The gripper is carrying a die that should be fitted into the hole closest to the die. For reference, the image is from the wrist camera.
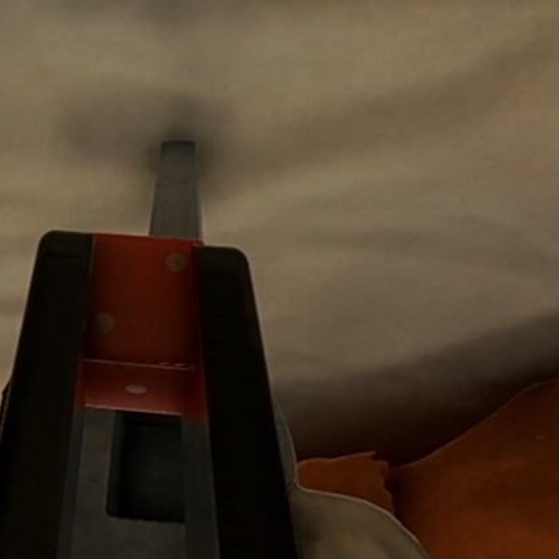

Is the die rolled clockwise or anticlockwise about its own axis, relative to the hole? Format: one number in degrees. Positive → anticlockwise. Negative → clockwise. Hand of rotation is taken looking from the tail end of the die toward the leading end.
2
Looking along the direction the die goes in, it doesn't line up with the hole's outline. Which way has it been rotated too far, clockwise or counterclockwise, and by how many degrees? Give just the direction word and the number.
counterclockwise 2
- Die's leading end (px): [137, 349]
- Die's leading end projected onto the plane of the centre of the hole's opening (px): [167, 456]
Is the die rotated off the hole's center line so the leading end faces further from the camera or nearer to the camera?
Further
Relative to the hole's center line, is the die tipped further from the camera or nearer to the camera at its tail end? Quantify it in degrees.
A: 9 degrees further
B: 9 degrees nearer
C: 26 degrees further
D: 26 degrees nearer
B
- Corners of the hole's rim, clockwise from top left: [116, 399], [217, 403], [219, 526], [104, 517]
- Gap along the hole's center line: 33.0 mm
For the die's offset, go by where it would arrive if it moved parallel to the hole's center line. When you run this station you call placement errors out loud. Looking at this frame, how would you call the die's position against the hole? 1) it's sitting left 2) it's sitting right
2
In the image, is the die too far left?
No
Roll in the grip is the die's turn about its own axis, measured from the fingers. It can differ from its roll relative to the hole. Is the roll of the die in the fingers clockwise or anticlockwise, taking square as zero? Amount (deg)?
0 degrees
